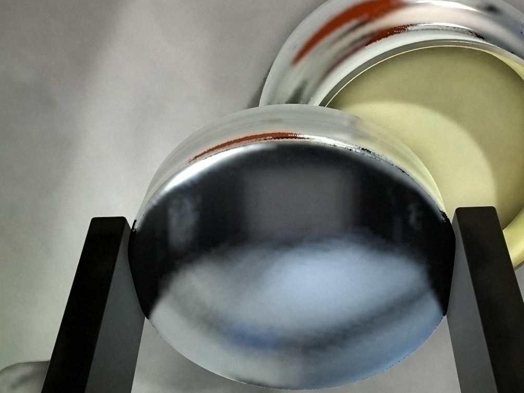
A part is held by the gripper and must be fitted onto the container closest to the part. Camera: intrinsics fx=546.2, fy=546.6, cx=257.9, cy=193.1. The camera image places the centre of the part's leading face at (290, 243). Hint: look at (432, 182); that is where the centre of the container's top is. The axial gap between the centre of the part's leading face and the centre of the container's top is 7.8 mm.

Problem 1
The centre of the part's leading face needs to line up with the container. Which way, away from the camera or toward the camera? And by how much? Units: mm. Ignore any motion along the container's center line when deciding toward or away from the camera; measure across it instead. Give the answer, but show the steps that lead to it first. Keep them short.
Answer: Leading end at (290, 243), container at (432, 182)
Gap along the axis ≈ 7.8 mm
Pushed straight on, it lands at (291, 227)
Its miss has a component of 11.6 px away from the camera
Scale that way ≈ 4.22 px/mm
Offset = 11.6 / 4.22 = 2.7 mm
Answer: 2.7 mm toward
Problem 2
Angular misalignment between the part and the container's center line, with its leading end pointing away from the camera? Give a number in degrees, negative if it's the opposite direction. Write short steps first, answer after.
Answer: If it were straight, the part would be seen about 27° from end-on
It's seen about 37° from end-on
Its back end leans 37 - 27 = 10° away from the camera, so its leading end points toward the camera
Answer: -10
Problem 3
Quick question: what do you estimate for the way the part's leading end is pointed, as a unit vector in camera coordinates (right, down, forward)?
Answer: [0.07, -0.53, 0.84]
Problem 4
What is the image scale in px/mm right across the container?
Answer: 4.9
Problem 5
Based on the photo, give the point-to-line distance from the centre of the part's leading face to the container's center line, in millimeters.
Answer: 31.8
